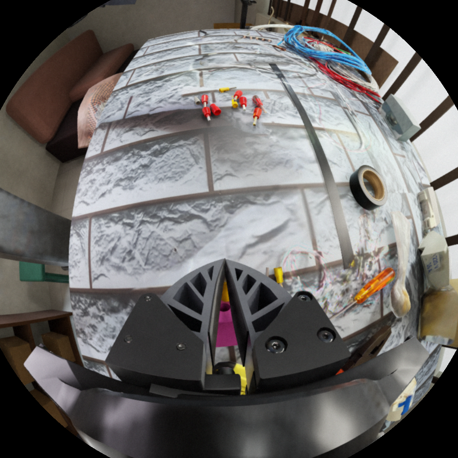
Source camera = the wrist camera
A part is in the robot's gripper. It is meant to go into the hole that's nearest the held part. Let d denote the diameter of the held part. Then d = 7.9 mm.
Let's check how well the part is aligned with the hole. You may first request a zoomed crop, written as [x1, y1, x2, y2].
[170, 240, 270, 340]
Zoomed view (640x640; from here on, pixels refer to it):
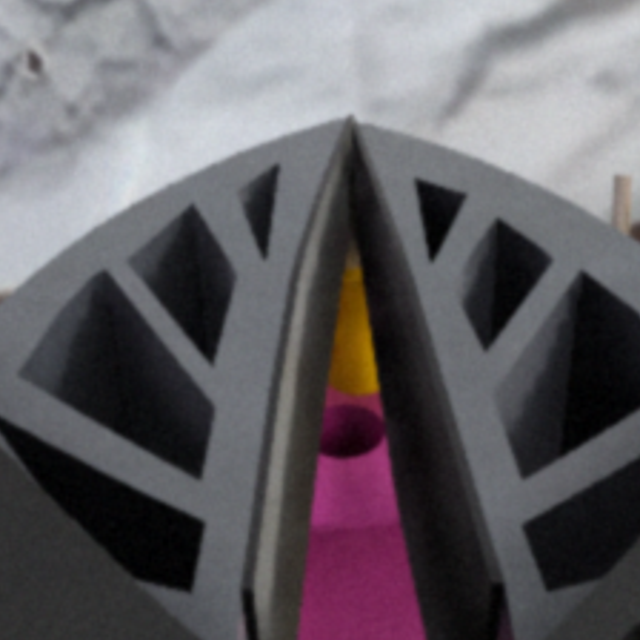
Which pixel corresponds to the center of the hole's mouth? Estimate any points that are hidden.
(344, 430)
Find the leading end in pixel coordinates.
(359, 374)
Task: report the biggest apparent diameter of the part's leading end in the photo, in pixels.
69
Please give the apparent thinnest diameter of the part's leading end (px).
43
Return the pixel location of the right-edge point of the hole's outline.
(385, 428)
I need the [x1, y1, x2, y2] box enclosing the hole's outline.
[303, 404, 385, 458]
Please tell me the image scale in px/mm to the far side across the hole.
6.0
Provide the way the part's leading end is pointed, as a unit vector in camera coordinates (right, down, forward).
[0.04, 0.96, 0.29]
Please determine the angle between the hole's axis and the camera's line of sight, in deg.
48
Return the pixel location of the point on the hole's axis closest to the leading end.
(344, 425)
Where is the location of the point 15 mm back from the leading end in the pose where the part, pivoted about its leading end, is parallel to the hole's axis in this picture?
(354, 268)
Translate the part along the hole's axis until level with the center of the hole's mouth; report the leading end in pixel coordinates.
(359, 379)
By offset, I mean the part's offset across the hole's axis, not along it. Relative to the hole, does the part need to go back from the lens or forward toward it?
Forward toward the lens, 9 mm.
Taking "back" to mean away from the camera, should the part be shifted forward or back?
forward
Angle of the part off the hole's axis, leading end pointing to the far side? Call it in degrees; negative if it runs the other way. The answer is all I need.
0
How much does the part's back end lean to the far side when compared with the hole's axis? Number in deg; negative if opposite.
0
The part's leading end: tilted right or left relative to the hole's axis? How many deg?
1 degree right
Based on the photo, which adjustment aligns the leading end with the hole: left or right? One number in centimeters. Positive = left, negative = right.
+0.2
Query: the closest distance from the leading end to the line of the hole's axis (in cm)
0.9
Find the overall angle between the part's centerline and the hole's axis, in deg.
1
